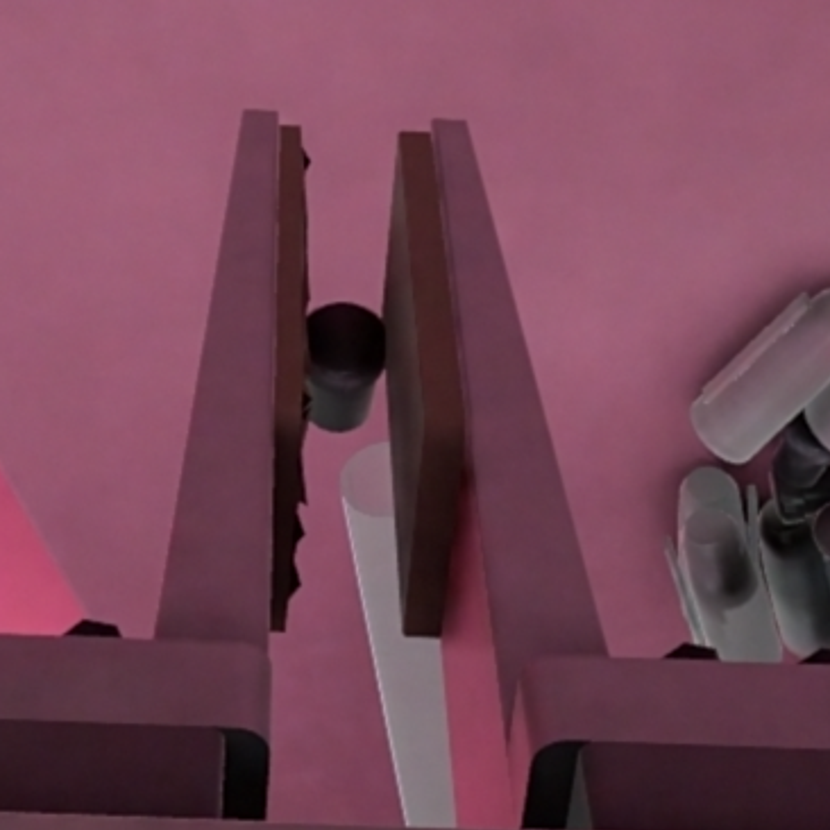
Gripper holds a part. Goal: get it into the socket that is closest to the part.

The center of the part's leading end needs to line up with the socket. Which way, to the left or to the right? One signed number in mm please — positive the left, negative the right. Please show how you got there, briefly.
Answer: Leading end at [337, 400], socket at [386, 479]
Gap along the axis ≈ 11.6 mm
Pushed straight in, it lands at [352, 478]
Its miss has a component of 33.7 px to the left
Scale that way ≈ 9.92 px/mm
Offset = 33.7 / 9.92 = 3.4 mm
Answer: -3.4
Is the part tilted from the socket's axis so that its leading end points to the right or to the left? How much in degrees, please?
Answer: Left, 8°
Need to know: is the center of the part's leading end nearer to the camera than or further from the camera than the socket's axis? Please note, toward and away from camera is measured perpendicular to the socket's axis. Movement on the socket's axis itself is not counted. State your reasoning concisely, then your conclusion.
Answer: Leading end at [337, 400], socket at [386, 479]
Gap along the axis ≈ 11.6 mm
Pushed straight in, it lands at [352, 478]
Its miss has a component of 6.6 px further from the camera
Scale that way ≈ 7.81 px/mm
Offset = 6.6 / 7.81 = 0.8 mm
Answer: Further
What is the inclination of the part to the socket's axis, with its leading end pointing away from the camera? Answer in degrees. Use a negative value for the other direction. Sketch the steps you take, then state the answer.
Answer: Leading end at [337, 400]
10 mm back along its center line: [342, 345]
If it were straight, that would be at [323, 328]
The difference has a component of 17.7 px nearer to the camera
At about 7.7 px/mm, that's 17.7 / 7.7 = 2.3 mm
Its rear end leans asin(2.3 / 10) = 13° that way, so its leading end points further from the camera
Answer: 13
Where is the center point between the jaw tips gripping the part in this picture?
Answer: [347, 220]
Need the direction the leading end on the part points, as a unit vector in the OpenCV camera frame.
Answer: [-0.04, 0.68, 0.74]
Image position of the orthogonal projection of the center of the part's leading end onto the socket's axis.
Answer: [372, 400]
